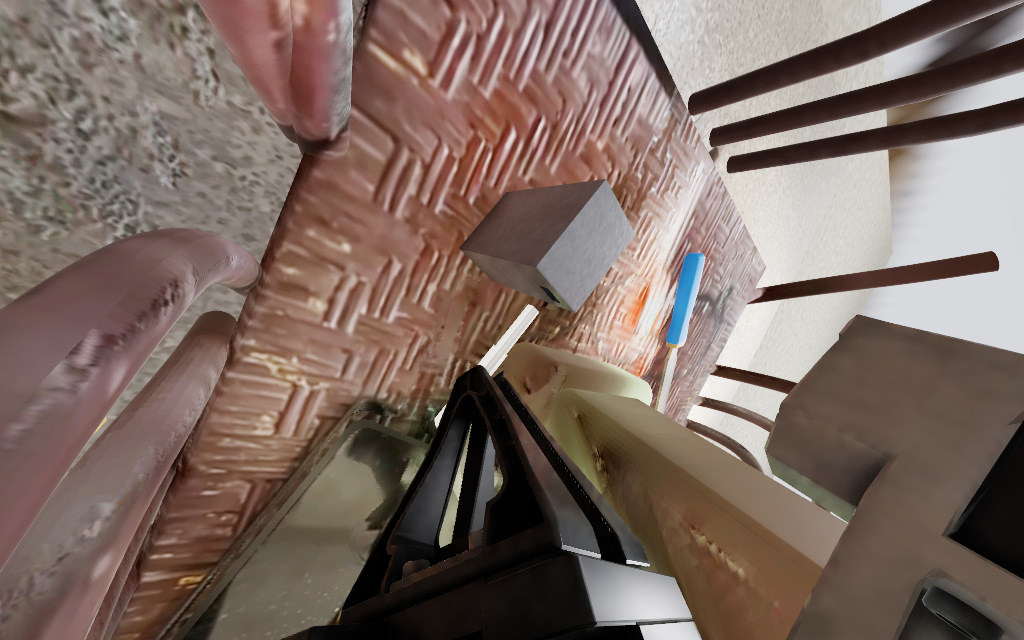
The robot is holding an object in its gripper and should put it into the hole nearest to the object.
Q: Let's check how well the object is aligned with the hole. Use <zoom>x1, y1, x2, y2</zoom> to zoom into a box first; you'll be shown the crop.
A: <zoom>460, 240, 580, 360</zoom>
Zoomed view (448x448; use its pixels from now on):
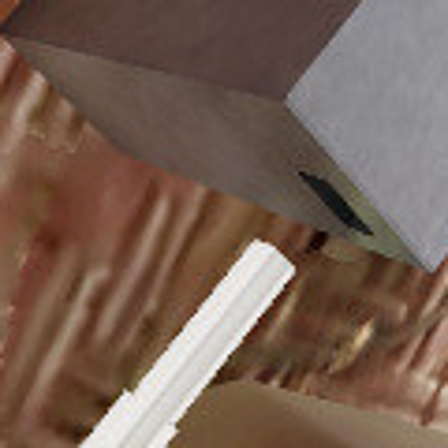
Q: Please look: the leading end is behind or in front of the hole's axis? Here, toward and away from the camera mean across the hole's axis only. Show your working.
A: Leading end at (276, 253), hole at (337, 204)
Gap along the axis ≈ 7.8 mm
Pushed straight in, it lands at (316, 203)
Its miss has a component of 11.9 px away from the viewer
Scale that way ≈ 2.11 px/mm
Offset = 11.9 / 2.11 = 5.6 mm
Answer: Behind
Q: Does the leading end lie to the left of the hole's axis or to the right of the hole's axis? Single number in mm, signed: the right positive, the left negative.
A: -2.0
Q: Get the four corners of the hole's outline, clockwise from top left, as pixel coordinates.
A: (295, 170), (327, 180), (378, 239), (345, 227)
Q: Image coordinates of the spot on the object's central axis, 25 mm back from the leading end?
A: (146, 417)
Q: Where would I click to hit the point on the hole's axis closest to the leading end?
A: (296, 256)
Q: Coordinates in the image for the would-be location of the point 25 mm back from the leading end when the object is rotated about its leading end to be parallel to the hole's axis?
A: (147, 418)
